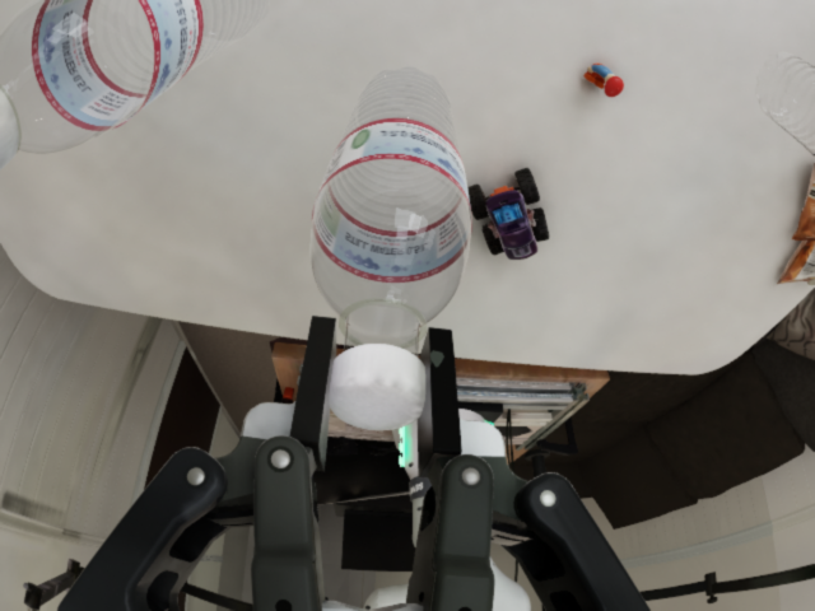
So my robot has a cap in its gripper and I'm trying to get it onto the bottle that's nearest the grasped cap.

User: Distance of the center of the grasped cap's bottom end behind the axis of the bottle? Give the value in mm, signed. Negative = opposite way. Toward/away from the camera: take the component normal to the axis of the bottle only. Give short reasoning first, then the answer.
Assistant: Leading end at (378,375), bottle at (380,355)
Gap along the axis ≈ 5.8 mm
Pushed straight on, it lands at (379,358)
Its miss has a component of 2.6 px away from the viewer
Scale that way ≈ 1.69 px/mm
Offset = 2.6 / 1.69 = 1.5 mm
=> 1.5
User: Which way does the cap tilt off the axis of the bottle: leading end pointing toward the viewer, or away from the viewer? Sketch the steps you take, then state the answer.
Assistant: If it were straight, the cap would be seen about 62° from end-on
It's seen about 52° from end-on
Its rear end leans 62 - 52 = 10° toward the viewer, so its leading end points away from the viewer
=> away
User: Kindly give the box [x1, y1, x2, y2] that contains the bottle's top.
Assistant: [343, 334, 418, 373]
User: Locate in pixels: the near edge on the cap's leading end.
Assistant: (380,342)
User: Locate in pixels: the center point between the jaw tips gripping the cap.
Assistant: (380,345)
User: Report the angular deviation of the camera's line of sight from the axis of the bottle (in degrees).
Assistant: 59
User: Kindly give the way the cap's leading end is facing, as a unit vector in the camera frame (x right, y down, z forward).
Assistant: [-0.01, -0.67, 0.75]
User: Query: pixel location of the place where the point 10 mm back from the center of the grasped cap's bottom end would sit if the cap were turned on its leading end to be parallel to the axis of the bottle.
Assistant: (376,406)
